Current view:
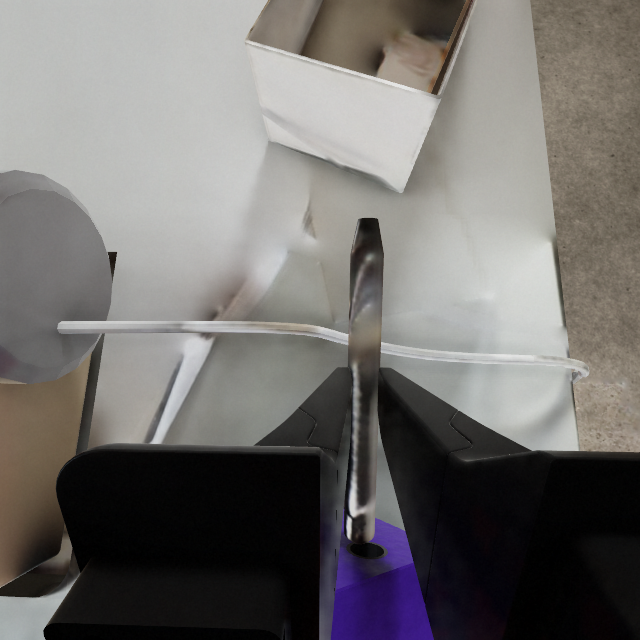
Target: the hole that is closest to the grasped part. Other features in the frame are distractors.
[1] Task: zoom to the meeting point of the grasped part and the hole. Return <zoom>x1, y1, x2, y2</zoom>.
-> <zoom>260, 400, 440, 580</zoom>
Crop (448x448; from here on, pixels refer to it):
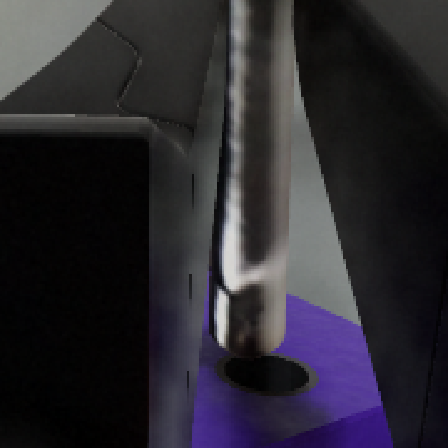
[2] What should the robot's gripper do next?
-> Tilt the grasped part's rear end 17 degrees away from the camera, pivoting on its leading end. Move the grasped part 2.6 mm right and 0.8 mm towards the camera. Then guide it straight in.
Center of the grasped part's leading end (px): (245, 342)
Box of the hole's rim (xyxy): [223, 354, 308, 391]
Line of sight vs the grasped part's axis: 53 degrees
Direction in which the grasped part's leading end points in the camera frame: [-0.02, 0.99, 0.10]
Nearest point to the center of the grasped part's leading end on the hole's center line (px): (266, 347)
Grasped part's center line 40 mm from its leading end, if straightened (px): (252, 26)
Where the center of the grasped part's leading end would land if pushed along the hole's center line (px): (245, 367)
